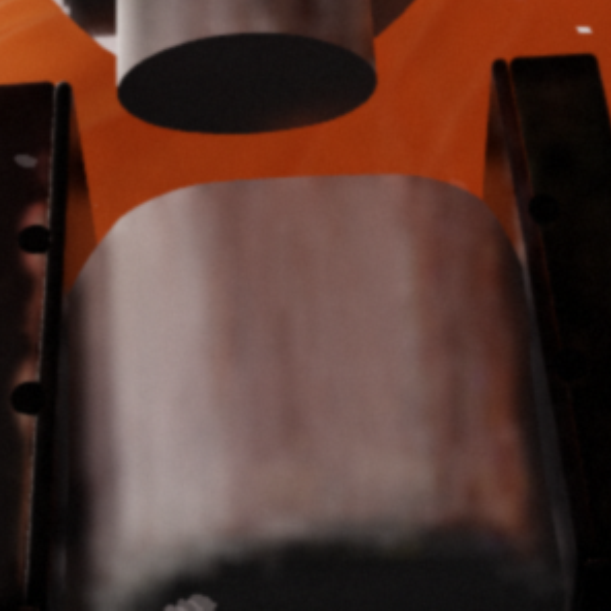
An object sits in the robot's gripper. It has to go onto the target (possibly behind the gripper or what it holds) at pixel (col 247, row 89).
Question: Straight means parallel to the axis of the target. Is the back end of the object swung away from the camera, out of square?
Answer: No

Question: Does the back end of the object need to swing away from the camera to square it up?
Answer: Yes

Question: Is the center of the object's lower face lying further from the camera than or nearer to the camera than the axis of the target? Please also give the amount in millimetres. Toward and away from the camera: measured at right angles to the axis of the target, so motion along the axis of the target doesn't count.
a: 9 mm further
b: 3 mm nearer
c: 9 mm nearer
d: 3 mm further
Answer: d

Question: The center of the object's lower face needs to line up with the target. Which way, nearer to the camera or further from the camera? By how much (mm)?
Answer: Nearer, 3 mm

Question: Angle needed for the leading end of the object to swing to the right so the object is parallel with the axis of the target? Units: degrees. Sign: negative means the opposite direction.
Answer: 0.5

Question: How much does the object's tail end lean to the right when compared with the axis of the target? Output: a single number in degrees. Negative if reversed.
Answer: 0.5
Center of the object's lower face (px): (295,333)
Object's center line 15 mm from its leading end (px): (308,566)
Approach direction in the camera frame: [-0.07, -0.85, 0.51]
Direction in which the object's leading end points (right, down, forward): [-0.08, -0.79, 0.61]
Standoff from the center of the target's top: 16 mm
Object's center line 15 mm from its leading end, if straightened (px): (306,573)
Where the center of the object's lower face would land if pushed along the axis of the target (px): (284,103)
